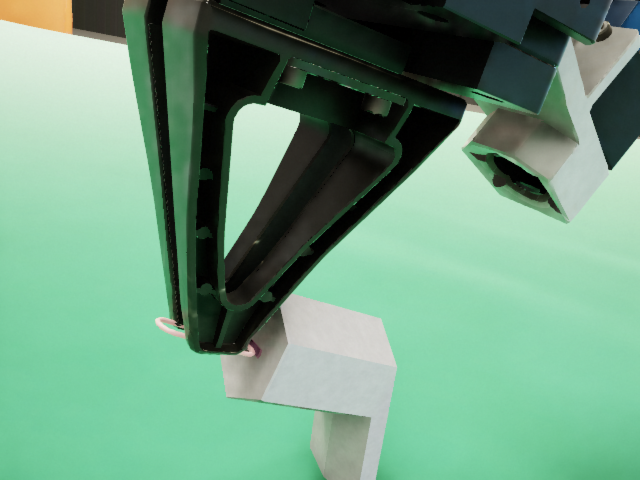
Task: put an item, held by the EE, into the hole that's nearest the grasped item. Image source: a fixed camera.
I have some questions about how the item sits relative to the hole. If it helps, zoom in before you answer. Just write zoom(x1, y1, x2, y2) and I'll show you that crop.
zoom(160, 260, 310, 410)
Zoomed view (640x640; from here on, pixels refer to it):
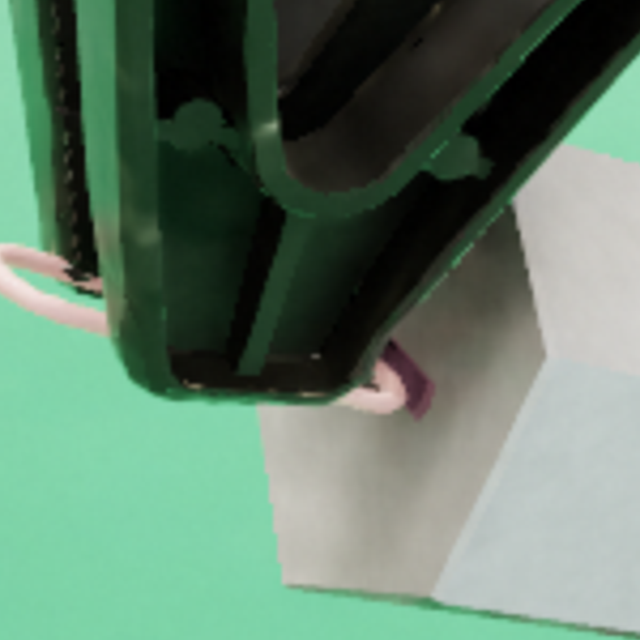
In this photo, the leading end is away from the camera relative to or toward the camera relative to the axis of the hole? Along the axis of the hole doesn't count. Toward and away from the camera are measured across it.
toward
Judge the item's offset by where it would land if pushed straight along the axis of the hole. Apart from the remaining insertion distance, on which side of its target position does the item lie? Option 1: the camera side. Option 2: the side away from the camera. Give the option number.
1
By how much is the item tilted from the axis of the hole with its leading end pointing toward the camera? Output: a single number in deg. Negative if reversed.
-1.5
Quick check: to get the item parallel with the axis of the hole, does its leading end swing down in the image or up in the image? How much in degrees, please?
up, 3.9 degrees
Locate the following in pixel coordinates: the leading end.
(398, 385)
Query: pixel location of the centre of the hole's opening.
(388, 359)
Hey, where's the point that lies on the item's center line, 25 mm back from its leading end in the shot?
(34, 278)
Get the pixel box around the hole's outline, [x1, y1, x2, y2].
[351, 310, 426, 410]
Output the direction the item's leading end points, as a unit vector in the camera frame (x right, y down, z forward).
[0.72, 0.33, 0.61]
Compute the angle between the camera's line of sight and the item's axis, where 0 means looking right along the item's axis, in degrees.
54.7 degrees
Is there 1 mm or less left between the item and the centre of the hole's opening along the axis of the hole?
yes
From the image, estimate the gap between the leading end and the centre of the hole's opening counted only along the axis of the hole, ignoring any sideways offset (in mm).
0.4 mm
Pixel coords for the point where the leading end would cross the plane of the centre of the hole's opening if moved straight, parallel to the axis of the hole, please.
(403, 386)
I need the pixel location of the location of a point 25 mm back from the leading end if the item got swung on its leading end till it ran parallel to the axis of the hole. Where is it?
(20, 308)
